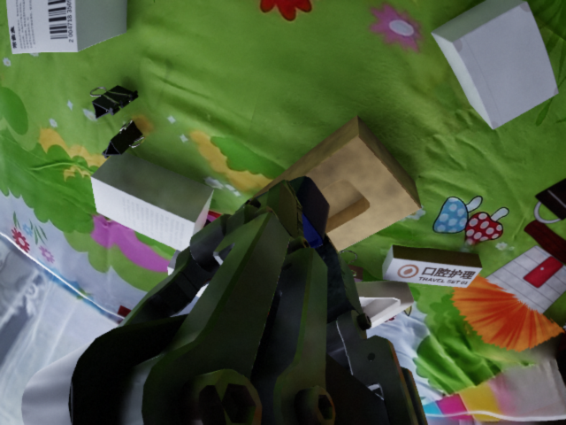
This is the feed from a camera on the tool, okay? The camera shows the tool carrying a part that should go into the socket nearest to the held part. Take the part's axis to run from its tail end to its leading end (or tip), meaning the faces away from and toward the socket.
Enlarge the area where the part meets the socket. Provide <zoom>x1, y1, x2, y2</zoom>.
<zoom>160, 10, 430, 280</zoom>
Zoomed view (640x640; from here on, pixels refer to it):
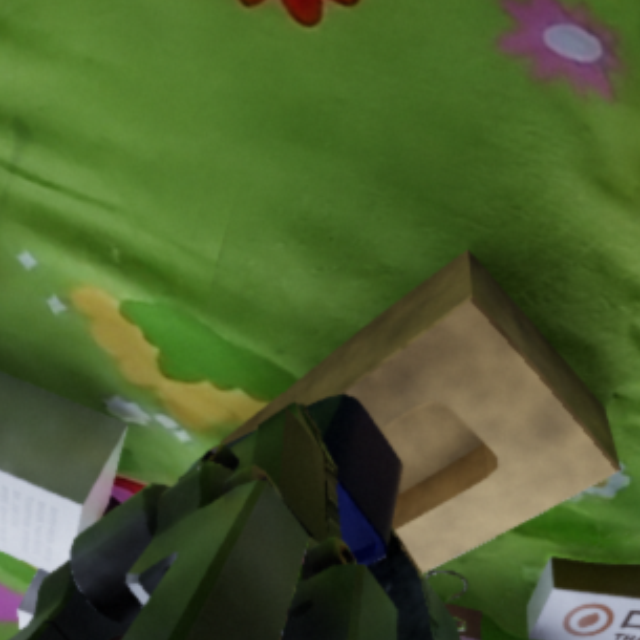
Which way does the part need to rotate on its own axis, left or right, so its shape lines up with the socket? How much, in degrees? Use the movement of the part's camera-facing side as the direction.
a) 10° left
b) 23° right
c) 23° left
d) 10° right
a
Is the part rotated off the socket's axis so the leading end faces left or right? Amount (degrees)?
7° right
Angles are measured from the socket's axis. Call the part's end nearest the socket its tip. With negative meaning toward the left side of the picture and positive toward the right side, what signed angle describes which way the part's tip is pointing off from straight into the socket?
+7°
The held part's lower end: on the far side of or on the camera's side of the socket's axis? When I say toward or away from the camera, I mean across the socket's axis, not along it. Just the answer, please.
Camera's side
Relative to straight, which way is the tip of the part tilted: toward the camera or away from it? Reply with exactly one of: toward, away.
away
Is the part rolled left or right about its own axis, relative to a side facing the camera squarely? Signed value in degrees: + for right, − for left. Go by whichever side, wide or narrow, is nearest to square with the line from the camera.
33
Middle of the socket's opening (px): (391, 481)
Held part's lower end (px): (292, 465)
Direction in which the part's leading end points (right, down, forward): [0.29, -0.62, 0.73]
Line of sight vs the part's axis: 42°
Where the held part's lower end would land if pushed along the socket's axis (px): (304, 422)
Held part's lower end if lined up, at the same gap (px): (385, 526)
